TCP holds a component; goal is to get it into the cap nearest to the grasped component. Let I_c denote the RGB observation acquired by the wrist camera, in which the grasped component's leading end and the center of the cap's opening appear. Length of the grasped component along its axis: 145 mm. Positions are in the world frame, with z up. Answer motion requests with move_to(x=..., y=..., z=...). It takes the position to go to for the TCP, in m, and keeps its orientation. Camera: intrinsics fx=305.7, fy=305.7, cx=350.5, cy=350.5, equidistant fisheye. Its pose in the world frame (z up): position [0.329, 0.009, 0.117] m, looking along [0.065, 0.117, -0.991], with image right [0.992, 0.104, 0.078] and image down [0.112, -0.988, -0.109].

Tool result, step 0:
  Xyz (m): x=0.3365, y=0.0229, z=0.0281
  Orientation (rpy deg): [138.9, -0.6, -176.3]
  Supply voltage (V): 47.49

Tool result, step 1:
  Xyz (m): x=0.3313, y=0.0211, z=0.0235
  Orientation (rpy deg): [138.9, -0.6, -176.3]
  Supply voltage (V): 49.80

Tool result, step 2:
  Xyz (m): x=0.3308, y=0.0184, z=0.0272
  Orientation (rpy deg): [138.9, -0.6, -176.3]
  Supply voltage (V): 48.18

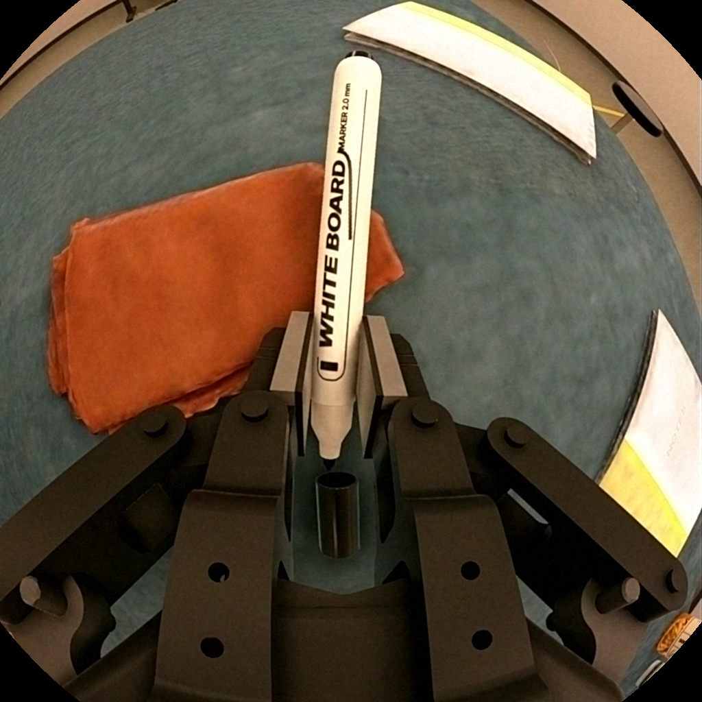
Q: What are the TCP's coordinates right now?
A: x=0.3308, y=0.0184, z=0.0272
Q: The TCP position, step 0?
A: x=0.3365, y=0.0229, z=0.0281
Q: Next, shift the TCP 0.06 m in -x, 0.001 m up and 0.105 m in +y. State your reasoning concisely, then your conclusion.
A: Now at x=0.3308, y=0.0184, z=0.0272
Move by x=-0.0600, y=0.1050, z=0.0010
x: 0.3308 - 0.0600 = 0.2708
y: 0.0184 + 0.1050 = 0.1234
z: 0.0272 + 0.0010 = 0.0282
So: move_to(x=0.2708, y=0.1234, z=0.0282)
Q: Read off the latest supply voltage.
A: 48.18 V
